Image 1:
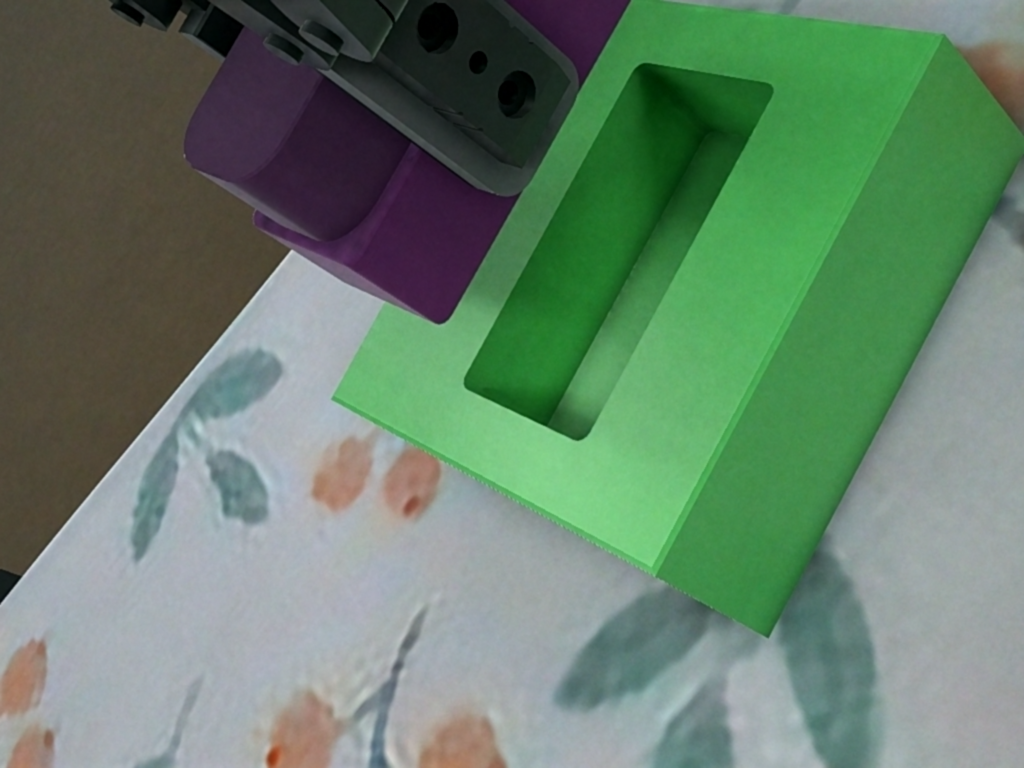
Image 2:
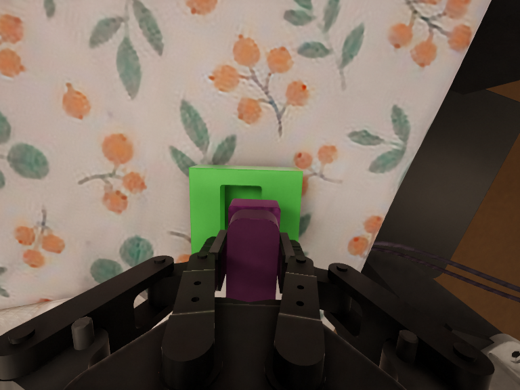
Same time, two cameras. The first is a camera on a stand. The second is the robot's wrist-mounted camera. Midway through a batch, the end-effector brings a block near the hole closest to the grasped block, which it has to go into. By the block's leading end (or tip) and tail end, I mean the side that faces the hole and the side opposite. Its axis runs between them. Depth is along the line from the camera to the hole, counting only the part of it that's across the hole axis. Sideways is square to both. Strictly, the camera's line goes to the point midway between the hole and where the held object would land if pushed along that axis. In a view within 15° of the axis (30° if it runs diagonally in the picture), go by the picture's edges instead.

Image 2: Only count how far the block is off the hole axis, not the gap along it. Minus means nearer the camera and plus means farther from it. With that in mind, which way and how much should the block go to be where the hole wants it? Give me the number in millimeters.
-2.7 mm
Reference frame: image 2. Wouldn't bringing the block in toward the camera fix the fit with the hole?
Yes
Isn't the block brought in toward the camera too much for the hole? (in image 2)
No
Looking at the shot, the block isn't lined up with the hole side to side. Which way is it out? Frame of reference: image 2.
Right
